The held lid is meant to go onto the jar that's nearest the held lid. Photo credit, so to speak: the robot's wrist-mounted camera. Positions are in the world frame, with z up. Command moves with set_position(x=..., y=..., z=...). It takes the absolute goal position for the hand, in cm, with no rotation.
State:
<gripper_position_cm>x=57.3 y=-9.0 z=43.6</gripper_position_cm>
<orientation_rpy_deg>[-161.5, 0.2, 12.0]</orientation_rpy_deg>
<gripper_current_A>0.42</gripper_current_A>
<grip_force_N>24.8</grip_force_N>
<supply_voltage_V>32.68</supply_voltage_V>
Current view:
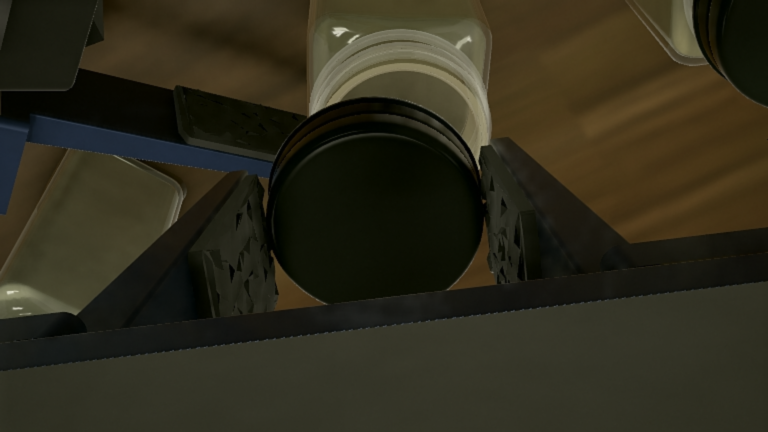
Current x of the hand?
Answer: 57.3 cm
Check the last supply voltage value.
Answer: 32.68 V
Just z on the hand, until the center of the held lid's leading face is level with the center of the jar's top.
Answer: set_position(x=57.3, y=-9.0, z=42.4)
